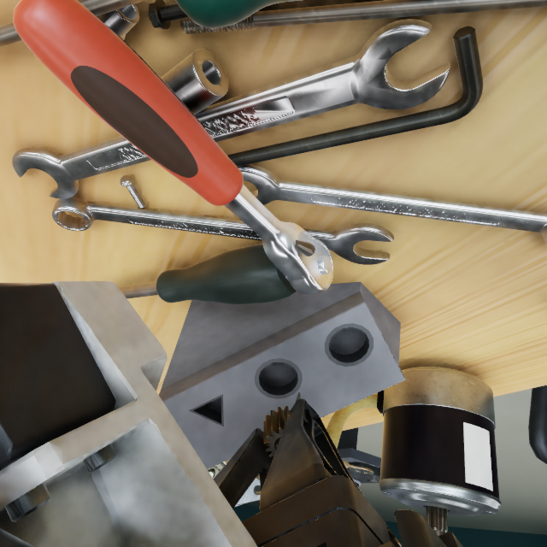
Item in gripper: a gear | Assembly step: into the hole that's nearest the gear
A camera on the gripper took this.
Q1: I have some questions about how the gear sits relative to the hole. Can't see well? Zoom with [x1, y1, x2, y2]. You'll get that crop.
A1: [230, 320, 360, 450]
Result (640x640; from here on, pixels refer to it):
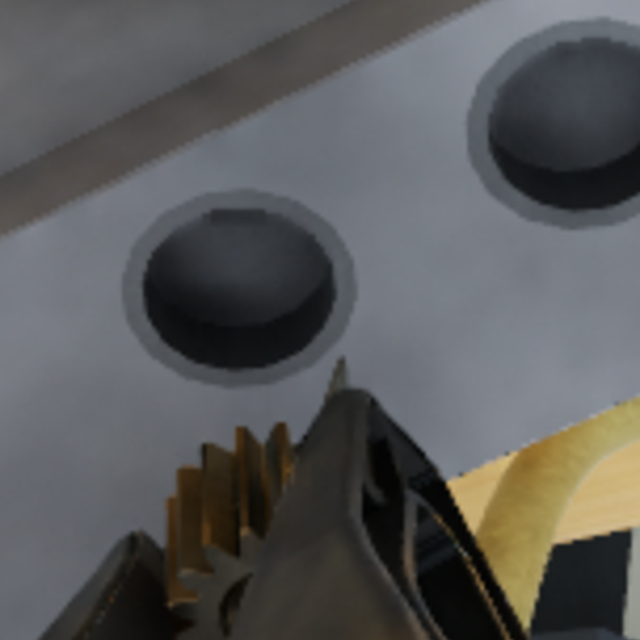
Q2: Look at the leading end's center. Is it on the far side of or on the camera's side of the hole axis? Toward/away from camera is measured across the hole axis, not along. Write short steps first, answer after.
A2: Leading end at (270, 504), hole at (239, 290)
Gap along the axis ≈ 36.5 mm
Pushed straight in, it lands at (256, 267)
Its miss has a component of 22.4 px towards the camera
Scale that way ≈ 8.02 px/mm
Offset = 22.4 / 8.02 = 2.8 mm
Answer: camera's side
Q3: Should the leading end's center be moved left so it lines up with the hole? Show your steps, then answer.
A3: Leading end at (270, 504), hole at (239, 290)
Gap along the axis ≈ 36.5 mm
Pushed straight in, it lands at (256, 267)
Its miss has a component of 18.1 px right
Scale that way ≈ 9.54 px/mm
Offset = 18.1 / 9.54 = 1.9 mm
Answer: yes
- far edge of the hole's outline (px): (243, 370)
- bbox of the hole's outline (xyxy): [142, 208, 335, 370]
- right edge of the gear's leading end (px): (375, 498)
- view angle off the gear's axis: 42°
